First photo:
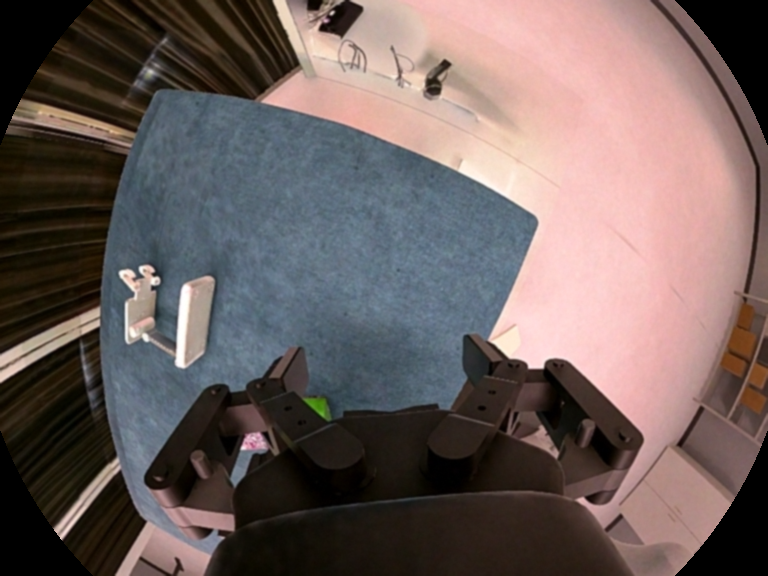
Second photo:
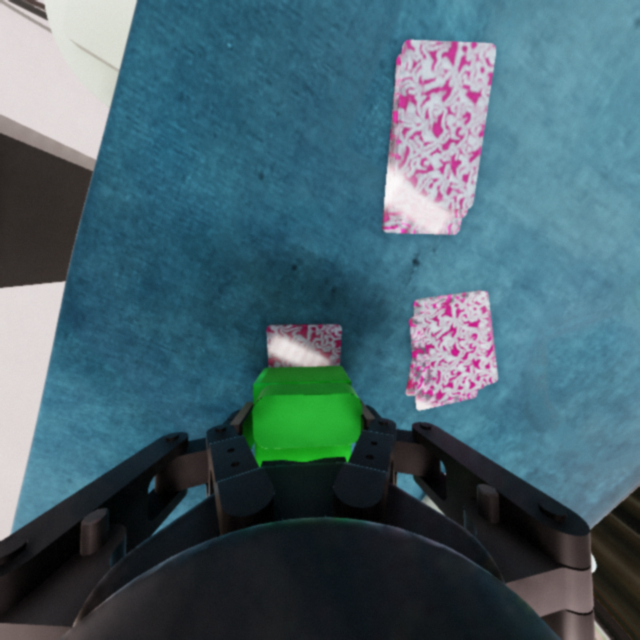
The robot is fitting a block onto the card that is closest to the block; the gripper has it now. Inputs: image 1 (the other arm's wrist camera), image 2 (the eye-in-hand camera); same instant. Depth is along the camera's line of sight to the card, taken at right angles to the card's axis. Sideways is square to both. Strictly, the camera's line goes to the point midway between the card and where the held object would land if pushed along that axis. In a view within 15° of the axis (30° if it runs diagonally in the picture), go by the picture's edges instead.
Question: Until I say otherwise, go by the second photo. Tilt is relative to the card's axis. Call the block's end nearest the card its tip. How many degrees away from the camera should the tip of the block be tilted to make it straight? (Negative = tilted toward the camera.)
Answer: -12.8°

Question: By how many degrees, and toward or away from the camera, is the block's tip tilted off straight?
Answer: 12.8 degrees, away from the camera.

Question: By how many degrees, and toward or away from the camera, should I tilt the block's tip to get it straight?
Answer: 12.8 degrees, toward the camera.

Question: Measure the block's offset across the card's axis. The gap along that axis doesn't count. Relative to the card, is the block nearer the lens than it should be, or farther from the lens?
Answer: Farther

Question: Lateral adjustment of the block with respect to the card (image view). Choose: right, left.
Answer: Right

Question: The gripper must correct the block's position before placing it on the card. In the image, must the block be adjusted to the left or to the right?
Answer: To the right
